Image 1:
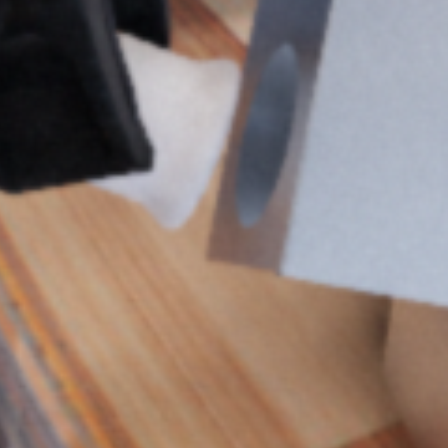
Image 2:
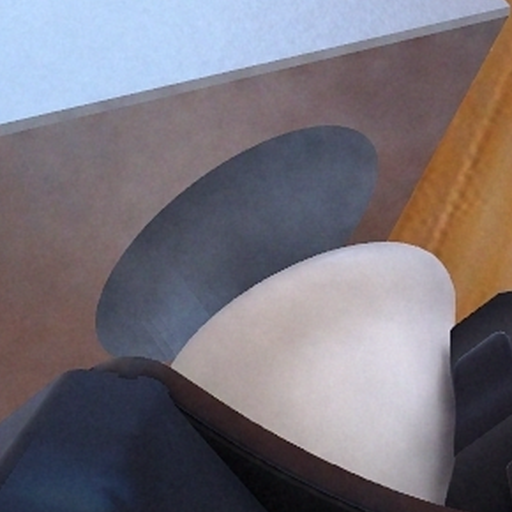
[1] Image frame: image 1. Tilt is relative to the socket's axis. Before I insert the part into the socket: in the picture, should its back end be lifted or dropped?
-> Dropped

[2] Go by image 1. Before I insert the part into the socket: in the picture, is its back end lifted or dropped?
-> Lifted

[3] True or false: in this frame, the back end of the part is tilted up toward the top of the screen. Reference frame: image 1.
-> True

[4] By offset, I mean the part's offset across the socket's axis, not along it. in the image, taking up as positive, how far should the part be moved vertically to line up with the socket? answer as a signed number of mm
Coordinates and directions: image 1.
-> +4 mm

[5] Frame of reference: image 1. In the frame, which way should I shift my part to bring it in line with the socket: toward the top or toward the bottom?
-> top

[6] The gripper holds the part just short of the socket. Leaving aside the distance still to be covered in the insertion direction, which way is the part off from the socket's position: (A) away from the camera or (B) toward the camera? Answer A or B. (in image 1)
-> A
